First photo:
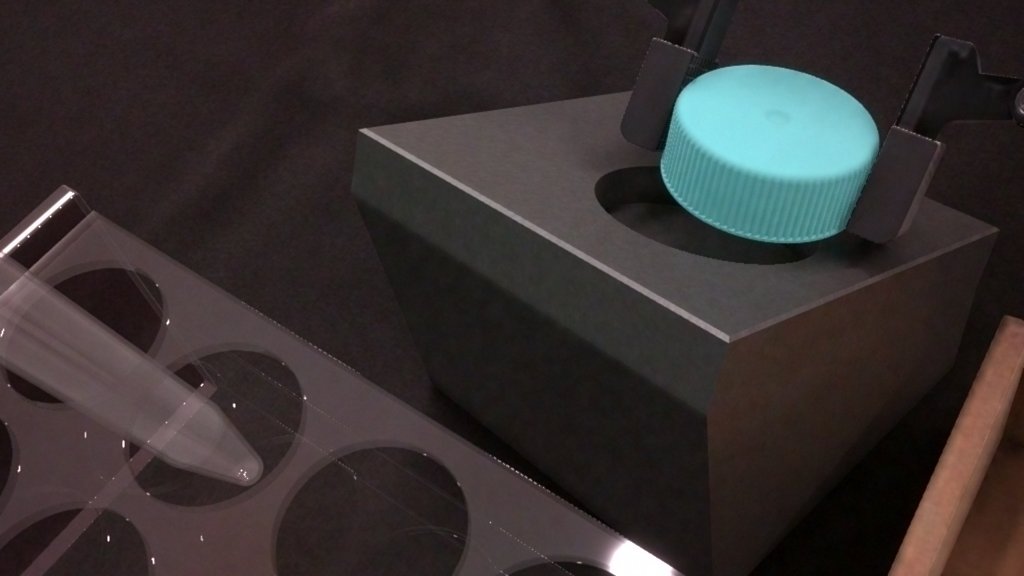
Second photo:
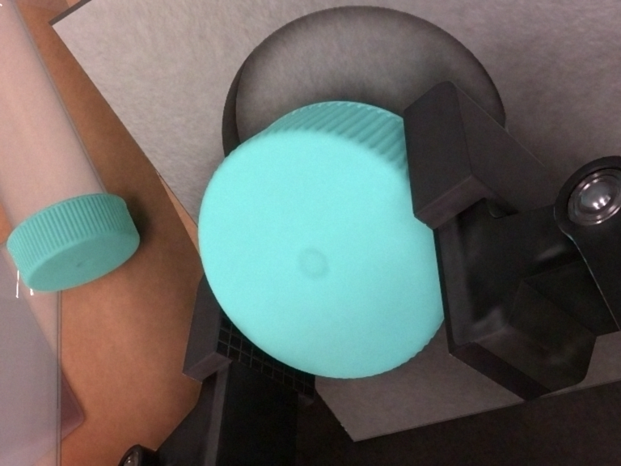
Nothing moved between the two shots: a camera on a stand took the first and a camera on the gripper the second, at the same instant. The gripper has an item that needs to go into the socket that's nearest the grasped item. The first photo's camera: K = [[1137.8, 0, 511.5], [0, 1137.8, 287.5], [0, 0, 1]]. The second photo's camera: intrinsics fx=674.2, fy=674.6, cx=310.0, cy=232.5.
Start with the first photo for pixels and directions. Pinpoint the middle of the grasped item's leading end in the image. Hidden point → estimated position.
(761, 178)
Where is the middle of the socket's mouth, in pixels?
(707, 211)
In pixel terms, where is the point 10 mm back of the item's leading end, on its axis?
(774, 130)
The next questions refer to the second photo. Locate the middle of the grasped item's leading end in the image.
(348, 226)
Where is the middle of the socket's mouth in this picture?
(360, 151)
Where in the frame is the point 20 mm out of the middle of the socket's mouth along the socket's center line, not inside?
(340, 229)
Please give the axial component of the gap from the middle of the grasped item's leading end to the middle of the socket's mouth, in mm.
7.0
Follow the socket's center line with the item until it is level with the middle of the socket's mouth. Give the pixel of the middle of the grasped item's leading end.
(354, 200)
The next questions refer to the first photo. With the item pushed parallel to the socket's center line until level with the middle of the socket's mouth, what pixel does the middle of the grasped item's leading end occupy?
(750, 215)
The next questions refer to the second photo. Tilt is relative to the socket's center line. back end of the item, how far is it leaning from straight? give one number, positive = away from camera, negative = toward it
-7.1°
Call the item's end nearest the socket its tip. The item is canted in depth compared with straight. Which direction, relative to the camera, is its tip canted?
Away from the camera
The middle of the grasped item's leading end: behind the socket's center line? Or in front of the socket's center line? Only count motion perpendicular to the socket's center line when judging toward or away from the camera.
behind
